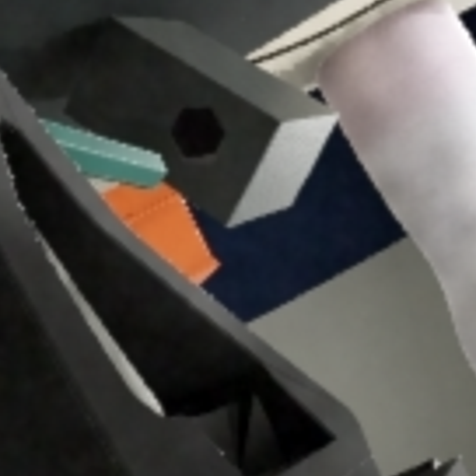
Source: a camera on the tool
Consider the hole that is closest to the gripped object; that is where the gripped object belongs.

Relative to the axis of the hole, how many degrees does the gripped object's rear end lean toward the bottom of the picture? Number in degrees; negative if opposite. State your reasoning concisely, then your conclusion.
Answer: Leading end at x=151, y=172
20 mm back along its center line: x=100, y=158
If it were straight, that would be at x=93, y=182
The difference has a component of 22.5 px toward the top of the picture
At about 5.68 px/mm, that's 22.5 / 5.68 = 4.0 mm
Its rear end leans asin(4.0 / 20) = 12° that way, so its leading end points toward the bottom of the picture
Final answer: -12

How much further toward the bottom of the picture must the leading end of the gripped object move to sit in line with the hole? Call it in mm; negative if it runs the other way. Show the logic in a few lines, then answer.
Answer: Leading end at x=151, y=172, hole at x=197, y=133
Gap along the axis ≈ 23.6 mm
Pushed straight in, it lands at x=206, y=161
Its miss has a component of 29.2 px toward the bottom of the picture
Scale that way ≈ 4.63 px/mm
Offset = 29.2 / 4.63 = 6.3 mm
Final answer: -6.3

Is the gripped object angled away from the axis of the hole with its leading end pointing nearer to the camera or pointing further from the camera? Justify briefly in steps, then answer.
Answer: Leading end at x=151, y=172
20 mm back along its center line: x=100, y=158
If it were straight, that would be at x=93, y=182
The difference has a component of 8.7 px nearer to the camera
At about 4.74 px/mm, that's 8.7 / 4.74 = 1.8 mm
Its rear end leans asin(1.8 / 20) = 5° that way, so its leading end points further from the camera
Final answer: further

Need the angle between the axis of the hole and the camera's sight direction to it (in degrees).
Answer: 28°
